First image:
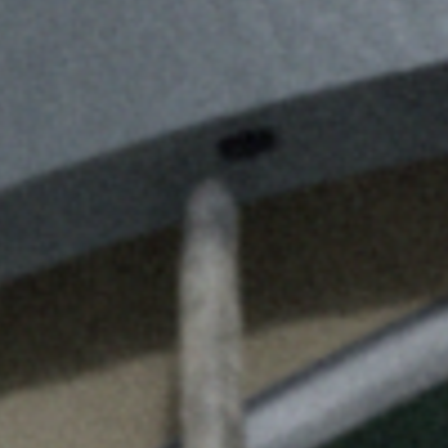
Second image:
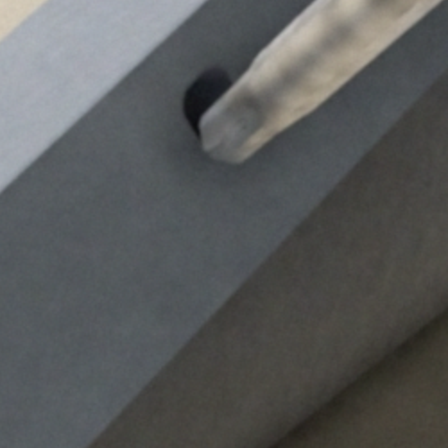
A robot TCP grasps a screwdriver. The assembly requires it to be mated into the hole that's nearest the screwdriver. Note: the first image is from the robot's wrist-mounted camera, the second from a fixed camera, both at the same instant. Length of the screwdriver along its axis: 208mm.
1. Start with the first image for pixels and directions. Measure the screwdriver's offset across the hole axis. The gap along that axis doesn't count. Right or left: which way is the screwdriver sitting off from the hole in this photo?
left

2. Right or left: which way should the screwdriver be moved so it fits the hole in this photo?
right

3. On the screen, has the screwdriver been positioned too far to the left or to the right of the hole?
It has been positioned too far to the left.

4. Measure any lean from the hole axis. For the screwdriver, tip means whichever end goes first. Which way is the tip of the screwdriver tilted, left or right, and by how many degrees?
Right, 10 degrees

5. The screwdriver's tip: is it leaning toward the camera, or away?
away

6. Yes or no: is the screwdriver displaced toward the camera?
No

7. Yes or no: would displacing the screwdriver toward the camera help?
Yes
